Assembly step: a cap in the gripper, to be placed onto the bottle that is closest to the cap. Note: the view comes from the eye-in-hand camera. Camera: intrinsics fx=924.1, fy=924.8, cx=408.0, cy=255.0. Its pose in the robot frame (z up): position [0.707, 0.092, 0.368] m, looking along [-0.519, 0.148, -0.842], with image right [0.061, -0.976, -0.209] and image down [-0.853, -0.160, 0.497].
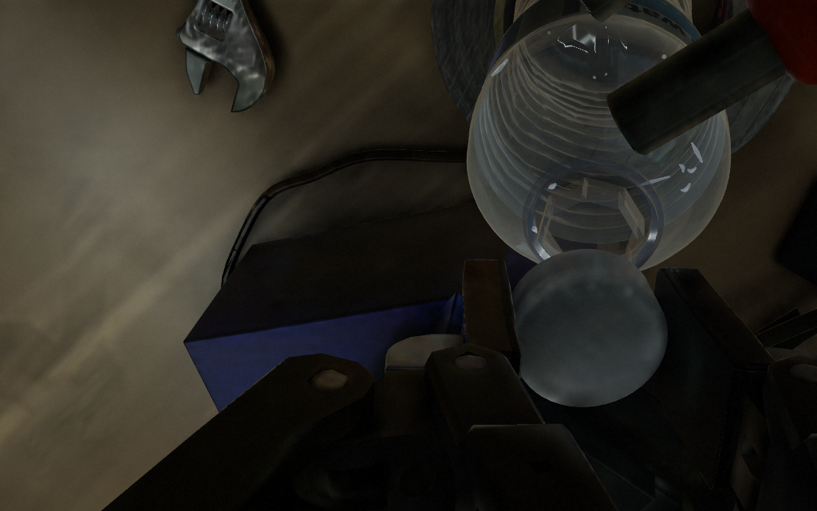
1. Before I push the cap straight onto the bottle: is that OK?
No. Tilt the cap's tail end 12° to the left, pivoting on its leading end. Then push it straight on.
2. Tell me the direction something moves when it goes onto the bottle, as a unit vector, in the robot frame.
[0.00, 0.00, -1.00]
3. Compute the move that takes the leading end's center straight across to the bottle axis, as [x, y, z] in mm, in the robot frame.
[-0.5, -0.5, 0.0]
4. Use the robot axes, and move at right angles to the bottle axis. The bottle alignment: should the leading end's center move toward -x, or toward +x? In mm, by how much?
0 mm
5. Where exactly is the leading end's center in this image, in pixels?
(579, 313)
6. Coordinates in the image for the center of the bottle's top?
(588, 241)
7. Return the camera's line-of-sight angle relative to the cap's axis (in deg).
35°
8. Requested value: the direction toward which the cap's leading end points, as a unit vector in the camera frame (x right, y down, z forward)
[0.00, -0.51, 0.86]
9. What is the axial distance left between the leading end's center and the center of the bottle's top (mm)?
28 mm
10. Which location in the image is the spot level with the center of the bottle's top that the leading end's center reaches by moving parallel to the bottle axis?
(586, 238)
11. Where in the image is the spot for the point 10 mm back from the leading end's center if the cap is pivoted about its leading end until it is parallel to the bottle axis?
(576, 346)
